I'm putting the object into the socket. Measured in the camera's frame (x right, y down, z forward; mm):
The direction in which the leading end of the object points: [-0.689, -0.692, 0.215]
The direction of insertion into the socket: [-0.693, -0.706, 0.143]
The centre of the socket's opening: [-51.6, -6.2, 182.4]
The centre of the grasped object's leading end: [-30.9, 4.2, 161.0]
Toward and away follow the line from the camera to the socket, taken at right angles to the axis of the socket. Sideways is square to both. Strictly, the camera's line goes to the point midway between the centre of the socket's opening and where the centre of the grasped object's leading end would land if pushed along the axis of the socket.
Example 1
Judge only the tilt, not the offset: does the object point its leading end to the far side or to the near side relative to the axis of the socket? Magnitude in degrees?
Far side, 4 degrees
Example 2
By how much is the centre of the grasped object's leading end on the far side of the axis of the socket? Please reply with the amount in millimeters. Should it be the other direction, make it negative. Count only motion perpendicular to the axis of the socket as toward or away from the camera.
-19.1
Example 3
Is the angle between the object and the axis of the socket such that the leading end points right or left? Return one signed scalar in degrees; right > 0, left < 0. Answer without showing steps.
0
